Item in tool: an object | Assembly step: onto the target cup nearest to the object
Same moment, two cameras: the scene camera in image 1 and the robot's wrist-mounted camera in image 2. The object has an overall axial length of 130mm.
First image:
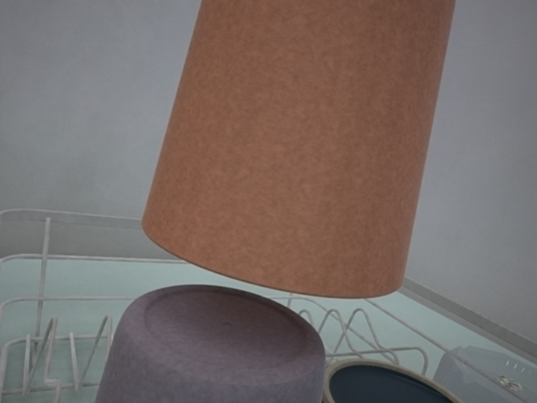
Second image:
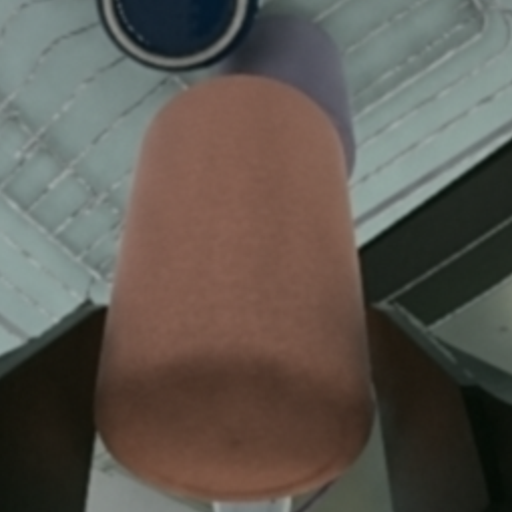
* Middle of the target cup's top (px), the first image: (227, 321)
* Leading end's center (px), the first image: (272, 243)
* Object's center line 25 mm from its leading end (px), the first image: (289, 171)
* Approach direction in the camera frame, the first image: [-0.21, 0.97, 0.14]
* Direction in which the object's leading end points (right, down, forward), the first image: [-0.22, 0.96, 0.15]
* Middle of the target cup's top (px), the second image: (291, 162)
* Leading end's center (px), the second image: (241, 174)
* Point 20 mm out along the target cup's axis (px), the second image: (293, 184)
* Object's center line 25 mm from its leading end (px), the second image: (240, 204)
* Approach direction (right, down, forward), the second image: [0.00, -0.61, 0.79]
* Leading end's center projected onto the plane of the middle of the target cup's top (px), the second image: (242, 152)
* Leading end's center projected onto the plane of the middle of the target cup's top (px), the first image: (259, 300)
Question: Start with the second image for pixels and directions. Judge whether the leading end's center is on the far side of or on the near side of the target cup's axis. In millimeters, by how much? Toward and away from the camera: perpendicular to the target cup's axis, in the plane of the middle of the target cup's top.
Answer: 6.1 mm to the near side
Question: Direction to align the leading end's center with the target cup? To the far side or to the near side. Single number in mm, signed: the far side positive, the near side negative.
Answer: 6.1
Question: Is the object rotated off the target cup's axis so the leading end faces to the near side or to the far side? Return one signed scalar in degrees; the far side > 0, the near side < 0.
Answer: 0.5
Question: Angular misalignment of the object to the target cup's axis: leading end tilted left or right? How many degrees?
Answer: 0.6° left
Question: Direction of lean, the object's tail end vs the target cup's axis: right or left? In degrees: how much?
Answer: 0.6° right
